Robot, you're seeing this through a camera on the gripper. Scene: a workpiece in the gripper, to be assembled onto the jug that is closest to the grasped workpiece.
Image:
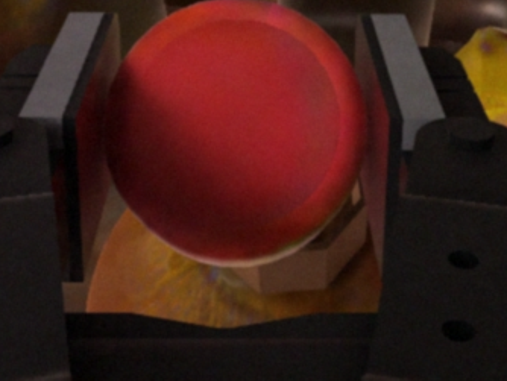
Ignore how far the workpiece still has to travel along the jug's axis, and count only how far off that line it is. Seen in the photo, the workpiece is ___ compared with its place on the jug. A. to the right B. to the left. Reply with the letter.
B
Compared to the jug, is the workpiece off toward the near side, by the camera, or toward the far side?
Toward the near side, 7.7 mm.
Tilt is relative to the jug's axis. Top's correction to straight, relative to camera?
22° away from the camera.
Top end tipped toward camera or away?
toward
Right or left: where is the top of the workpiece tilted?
right
